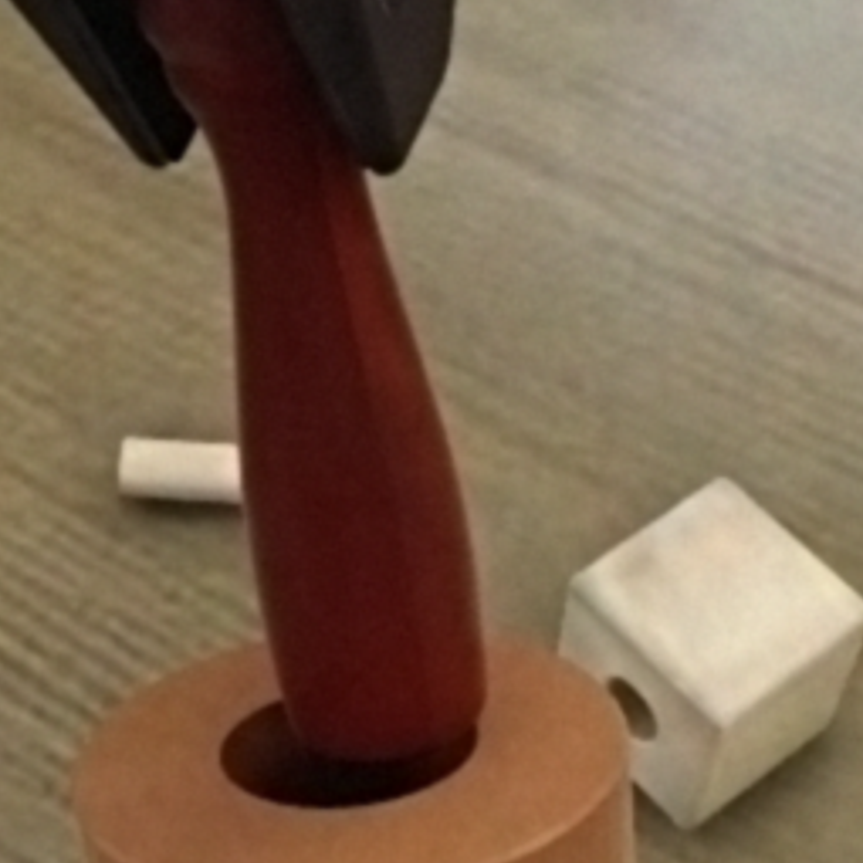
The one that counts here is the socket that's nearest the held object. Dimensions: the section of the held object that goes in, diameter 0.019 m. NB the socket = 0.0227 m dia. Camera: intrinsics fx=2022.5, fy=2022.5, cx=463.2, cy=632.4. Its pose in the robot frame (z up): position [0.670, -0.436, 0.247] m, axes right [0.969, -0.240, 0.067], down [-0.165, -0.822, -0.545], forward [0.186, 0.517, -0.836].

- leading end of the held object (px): (389, 709)
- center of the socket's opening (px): (349, 742)
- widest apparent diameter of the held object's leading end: 202 px
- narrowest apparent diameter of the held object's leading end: 105 px
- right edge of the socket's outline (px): (478, 728)
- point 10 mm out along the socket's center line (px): (338, 639)
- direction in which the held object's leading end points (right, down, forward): [0.13, 0.86, 0.49]
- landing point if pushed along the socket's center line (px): (391, 722)
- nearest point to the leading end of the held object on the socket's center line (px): (347, 728)

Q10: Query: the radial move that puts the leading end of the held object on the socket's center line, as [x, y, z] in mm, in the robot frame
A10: [-4.2, -1.9, 1.2]

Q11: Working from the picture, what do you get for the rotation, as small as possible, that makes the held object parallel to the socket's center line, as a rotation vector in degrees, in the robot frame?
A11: [-3, 4, -2]

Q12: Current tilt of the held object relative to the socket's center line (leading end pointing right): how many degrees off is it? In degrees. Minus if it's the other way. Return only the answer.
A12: 4

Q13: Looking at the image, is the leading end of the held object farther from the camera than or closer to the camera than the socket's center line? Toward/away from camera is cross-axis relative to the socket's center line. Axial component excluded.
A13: farther

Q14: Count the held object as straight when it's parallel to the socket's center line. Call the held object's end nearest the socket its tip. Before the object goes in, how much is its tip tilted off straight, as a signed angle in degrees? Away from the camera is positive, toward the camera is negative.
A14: +4°

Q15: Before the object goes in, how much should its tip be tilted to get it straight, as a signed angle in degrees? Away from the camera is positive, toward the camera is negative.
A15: -4°
